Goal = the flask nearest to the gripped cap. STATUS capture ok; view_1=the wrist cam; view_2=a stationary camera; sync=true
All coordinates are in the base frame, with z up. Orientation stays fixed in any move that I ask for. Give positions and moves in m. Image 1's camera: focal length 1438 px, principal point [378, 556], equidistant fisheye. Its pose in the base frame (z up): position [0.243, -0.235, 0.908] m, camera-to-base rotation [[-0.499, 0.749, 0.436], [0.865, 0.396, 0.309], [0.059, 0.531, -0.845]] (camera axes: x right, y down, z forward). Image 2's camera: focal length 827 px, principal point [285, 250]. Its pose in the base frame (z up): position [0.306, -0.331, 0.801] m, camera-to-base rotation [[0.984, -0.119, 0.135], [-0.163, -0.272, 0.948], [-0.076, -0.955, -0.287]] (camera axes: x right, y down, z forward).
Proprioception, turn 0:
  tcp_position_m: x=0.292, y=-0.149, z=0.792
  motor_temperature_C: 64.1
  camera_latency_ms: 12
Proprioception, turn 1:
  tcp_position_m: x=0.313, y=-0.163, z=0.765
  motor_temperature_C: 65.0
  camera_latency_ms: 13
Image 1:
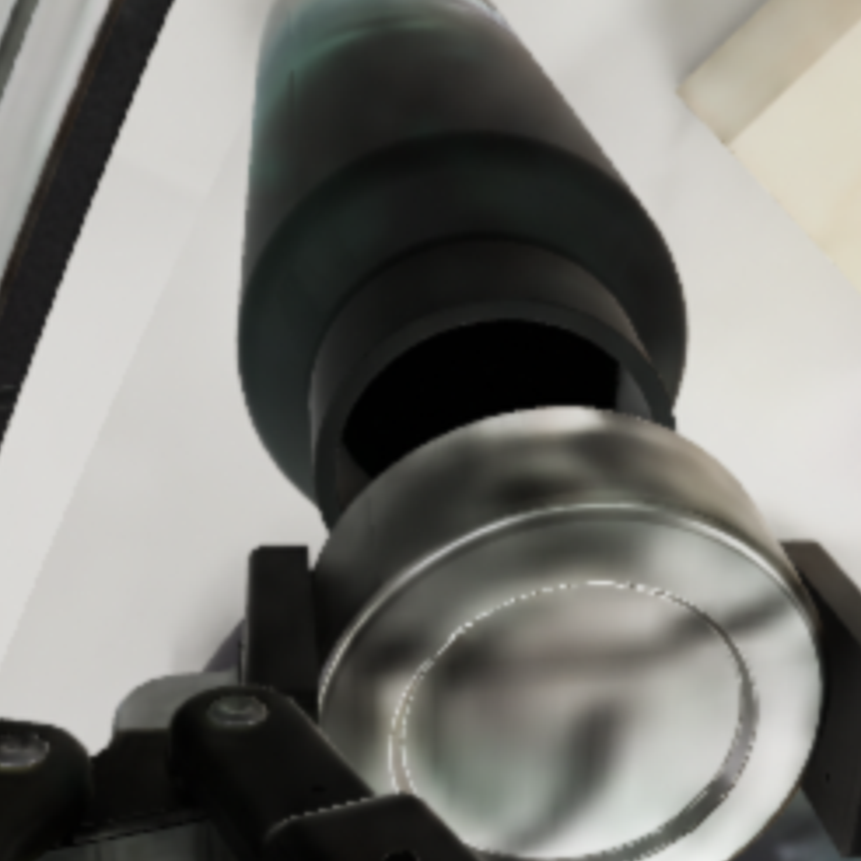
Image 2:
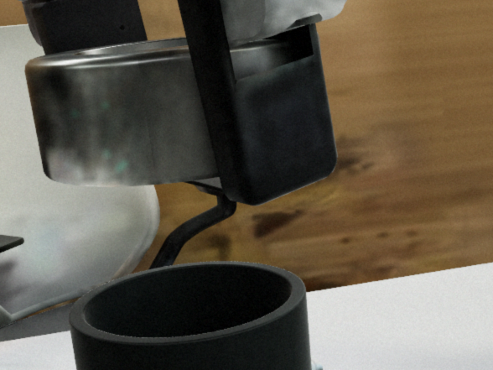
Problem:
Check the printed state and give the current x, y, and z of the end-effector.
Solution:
x=0.313, y=-0.163, z=0.765
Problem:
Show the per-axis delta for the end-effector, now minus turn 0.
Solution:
x=0.021, y=-0.014, z=-0.027
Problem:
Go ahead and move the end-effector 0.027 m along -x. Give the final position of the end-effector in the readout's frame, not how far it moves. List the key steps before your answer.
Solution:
Now at x=0.313, y=-0.163, z=0.765
Move by x=-0.027, y=0.000, z=0.000
x: 0.313 - 0.027 = 0.286
y: -0.163 + 0.000 = -0.163
z: 0.765 + 0.000 = 0.765
Final answer: x=0.286, y=-0.163, z=0.765
